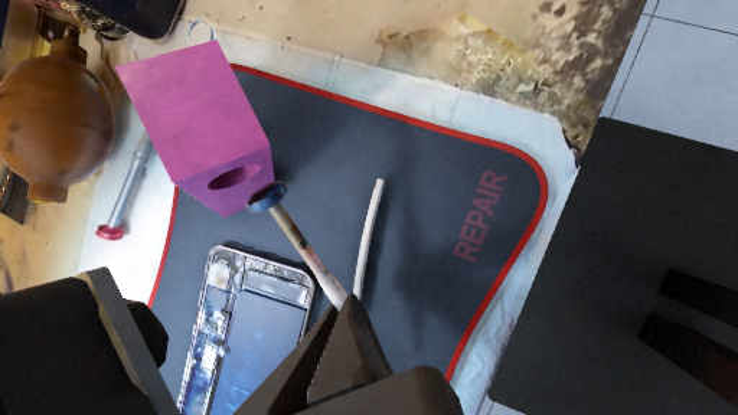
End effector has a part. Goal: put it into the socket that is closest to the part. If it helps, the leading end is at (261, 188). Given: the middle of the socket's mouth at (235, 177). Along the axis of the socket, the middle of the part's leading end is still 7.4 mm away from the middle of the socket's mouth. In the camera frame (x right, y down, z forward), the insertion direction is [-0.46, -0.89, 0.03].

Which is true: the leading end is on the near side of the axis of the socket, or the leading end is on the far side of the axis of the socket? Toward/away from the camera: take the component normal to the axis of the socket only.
far side
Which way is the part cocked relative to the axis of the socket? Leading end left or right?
left
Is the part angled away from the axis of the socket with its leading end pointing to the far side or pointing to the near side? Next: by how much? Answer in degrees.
near side, 19 degrees
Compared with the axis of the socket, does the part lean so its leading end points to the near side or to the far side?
near side
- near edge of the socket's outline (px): (230, 170)
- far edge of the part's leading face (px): (259, 187)
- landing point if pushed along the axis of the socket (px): (254, 173)
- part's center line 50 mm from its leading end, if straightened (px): (313, 290)
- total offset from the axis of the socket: 9.7 mm
